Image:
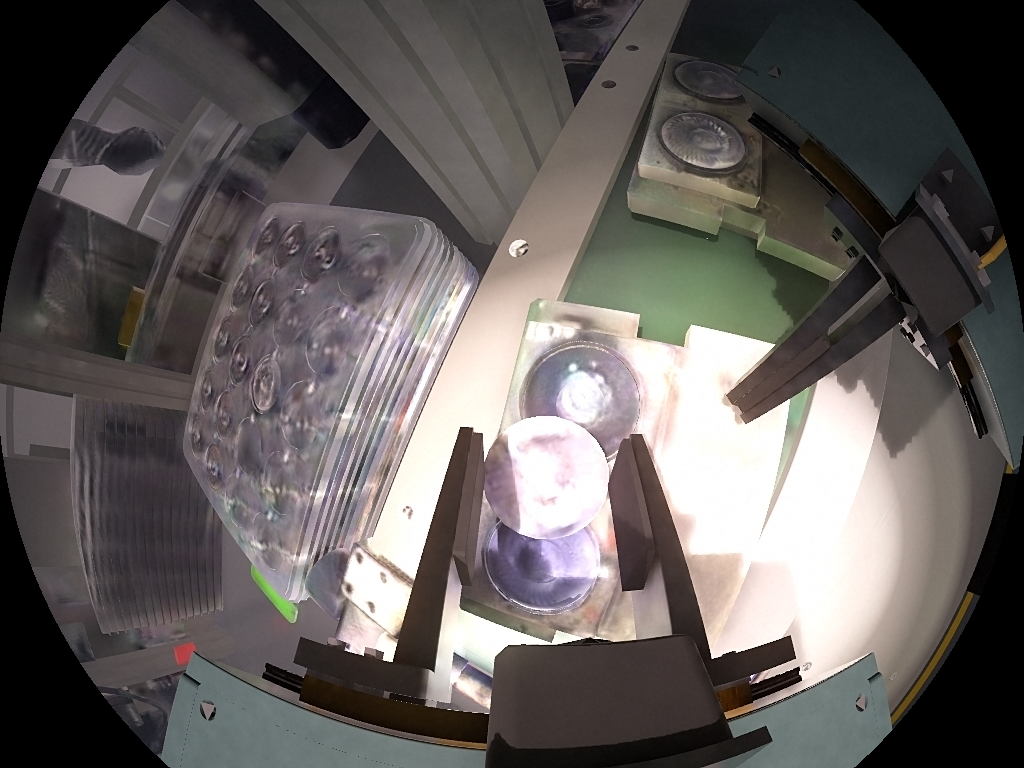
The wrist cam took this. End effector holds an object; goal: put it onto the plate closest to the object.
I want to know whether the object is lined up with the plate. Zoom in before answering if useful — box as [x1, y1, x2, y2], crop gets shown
[260, 170, 780, 690]
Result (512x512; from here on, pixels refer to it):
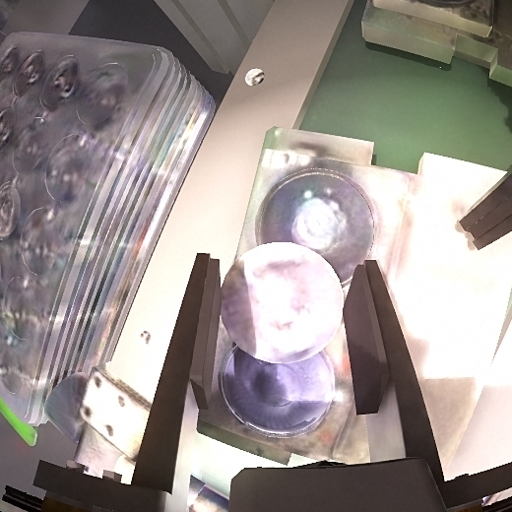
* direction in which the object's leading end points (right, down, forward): [0.01, 0.44, 0.90]

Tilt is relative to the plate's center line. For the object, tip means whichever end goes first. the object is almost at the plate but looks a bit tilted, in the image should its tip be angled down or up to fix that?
its tip should be angled up.

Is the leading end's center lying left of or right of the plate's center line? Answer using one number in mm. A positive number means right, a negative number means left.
-3.4

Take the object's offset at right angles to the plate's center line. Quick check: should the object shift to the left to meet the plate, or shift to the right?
It should shift to the right.
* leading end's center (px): (282, 300)

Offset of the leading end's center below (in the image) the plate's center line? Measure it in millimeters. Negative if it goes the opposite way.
-5.8

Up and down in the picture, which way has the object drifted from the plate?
Up
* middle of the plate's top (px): (298, 312)

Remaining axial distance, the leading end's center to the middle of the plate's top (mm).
Can't tell exactly when looking along the axis: roughly 8 to 23 mm. A look from the side would settle it.

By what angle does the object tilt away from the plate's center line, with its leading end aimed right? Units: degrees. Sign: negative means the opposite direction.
-16

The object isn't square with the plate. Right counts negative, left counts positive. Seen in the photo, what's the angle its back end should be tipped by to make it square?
16°
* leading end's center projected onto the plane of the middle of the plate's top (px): (289, 297)
